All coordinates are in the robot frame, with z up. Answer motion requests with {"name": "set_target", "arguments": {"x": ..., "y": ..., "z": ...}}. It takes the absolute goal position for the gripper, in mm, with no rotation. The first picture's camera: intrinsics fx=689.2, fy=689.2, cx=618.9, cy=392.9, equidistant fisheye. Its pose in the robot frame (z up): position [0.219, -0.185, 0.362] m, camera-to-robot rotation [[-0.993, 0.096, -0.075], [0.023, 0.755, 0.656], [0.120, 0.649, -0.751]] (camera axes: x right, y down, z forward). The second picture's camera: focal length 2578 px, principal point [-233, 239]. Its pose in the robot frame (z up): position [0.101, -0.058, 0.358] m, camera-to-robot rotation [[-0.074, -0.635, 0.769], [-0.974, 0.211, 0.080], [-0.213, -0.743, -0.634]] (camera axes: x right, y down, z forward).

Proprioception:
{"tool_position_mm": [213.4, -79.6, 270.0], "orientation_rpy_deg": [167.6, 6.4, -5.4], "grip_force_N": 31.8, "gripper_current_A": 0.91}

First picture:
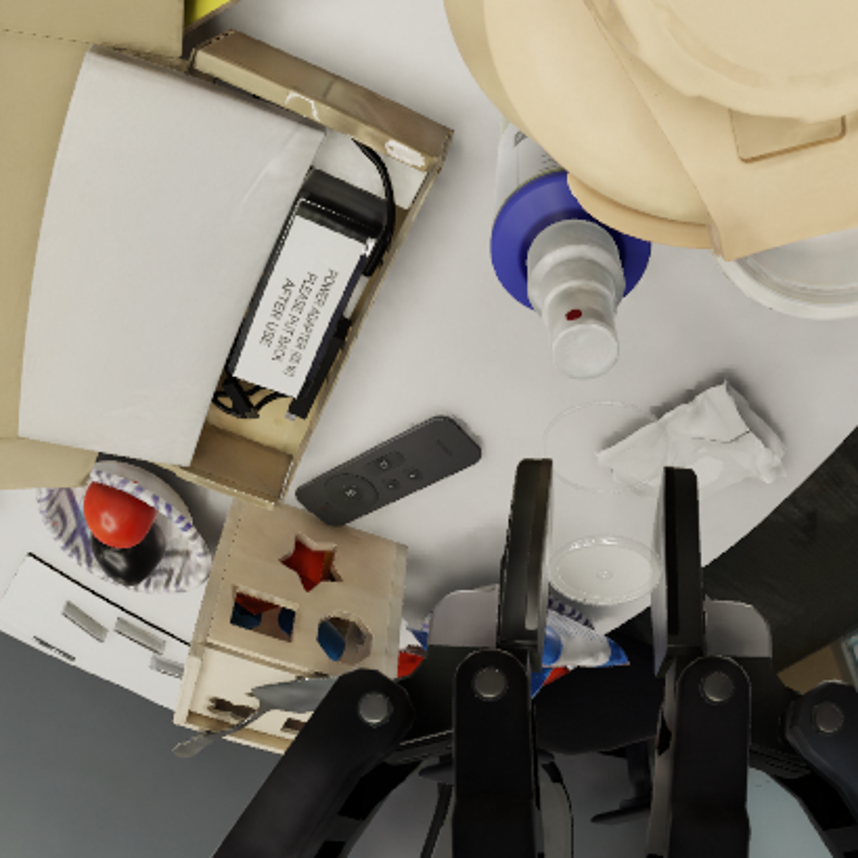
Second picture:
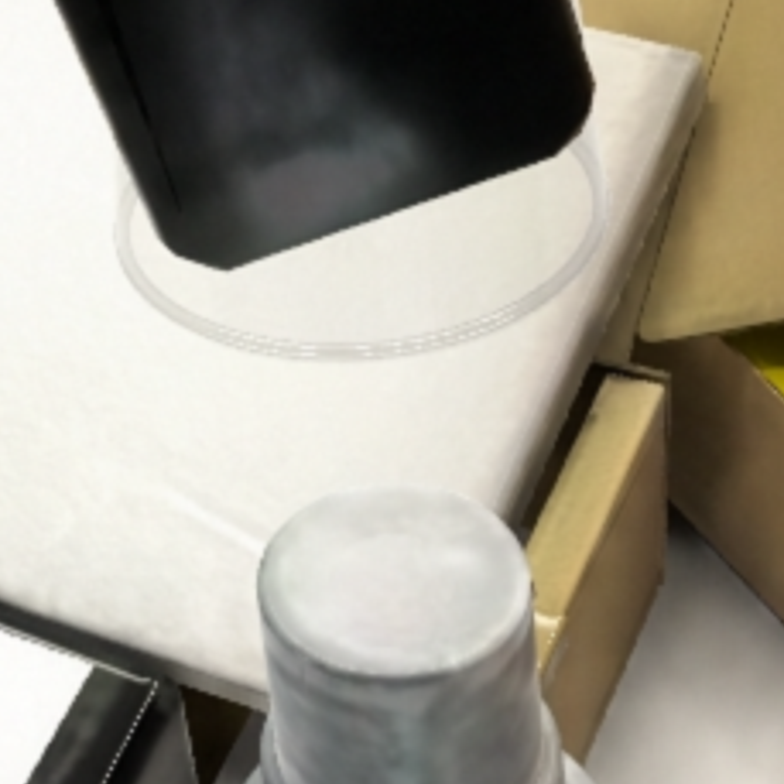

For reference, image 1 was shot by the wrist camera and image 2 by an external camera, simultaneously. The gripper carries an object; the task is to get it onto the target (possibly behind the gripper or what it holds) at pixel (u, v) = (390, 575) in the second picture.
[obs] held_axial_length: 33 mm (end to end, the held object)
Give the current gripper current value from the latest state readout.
0.91 A
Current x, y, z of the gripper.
[213.4, -79.6, 270.0]
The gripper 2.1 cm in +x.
{"name": "set_target", "arguments": {"x": 234.4, "y": -79.6, "z": 270.0}}
